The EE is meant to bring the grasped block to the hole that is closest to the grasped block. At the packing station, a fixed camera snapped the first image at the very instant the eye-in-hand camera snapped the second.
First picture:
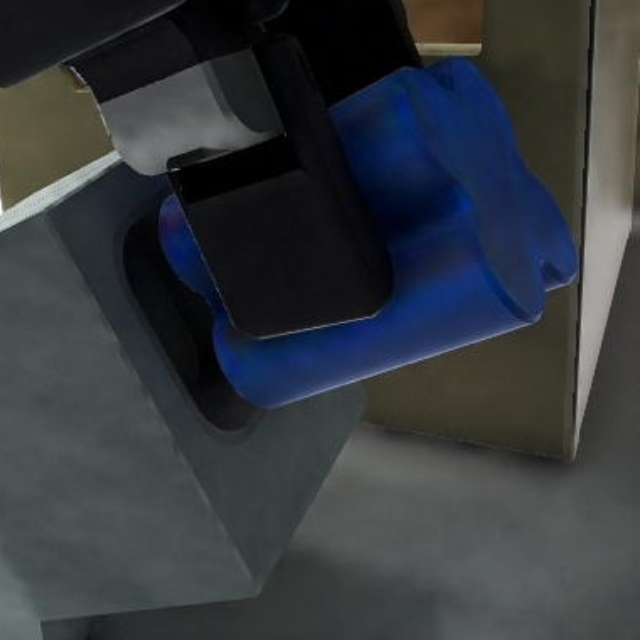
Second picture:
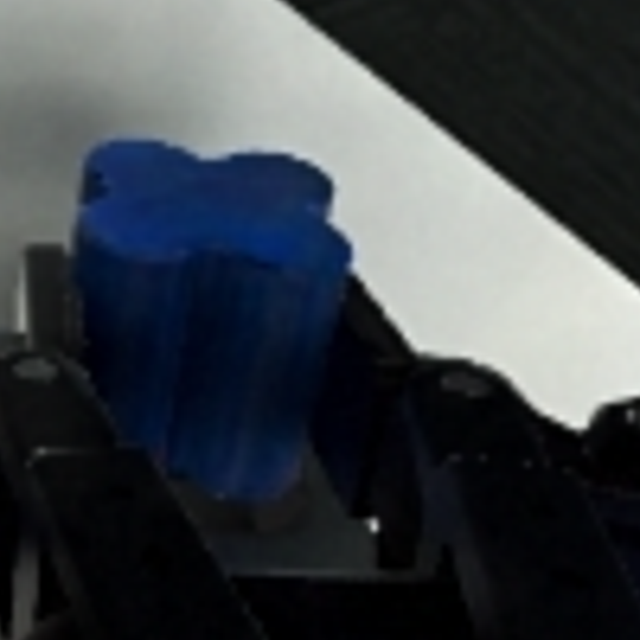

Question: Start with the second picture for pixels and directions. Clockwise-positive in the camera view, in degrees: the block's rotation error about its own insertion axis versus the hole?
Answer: 9.7°

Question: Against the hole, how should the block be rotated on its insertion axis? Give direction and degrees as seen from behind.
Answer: Anticlockwise 9.7°

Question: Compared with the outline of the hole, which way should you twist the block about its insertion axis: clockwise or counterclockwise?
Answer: Twist it counterclockwise.

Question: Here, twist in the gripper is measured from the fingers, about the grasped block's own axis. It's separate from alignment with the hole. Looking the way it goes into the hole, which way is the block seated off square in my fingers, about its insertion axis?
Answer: Clockwise

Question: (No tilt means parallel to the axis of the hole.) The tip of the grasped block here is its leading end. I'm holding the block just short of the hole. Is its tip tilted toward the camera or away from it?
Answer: Away from the camera.

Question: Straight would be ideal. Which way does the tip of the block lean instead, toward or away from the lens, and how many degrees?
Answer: Away from the lens, 2.7°
